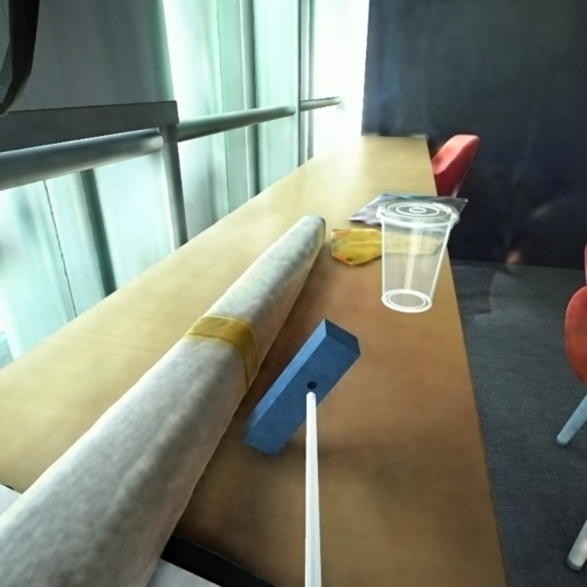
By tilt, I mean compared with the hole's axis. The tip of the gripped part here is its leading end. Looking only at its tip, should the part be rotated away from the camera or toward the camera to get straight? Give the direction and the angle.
Toward the camera, 8°
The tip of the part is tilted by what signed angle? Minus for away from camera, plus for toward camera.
-8°
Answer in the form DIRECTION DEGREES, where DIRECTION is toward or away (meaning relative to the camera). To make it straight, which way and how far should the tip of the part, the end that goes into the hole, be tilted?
toward 8
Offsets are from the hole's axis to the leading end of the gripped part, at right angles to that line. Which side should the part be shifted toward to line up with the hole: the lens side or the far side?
the far side
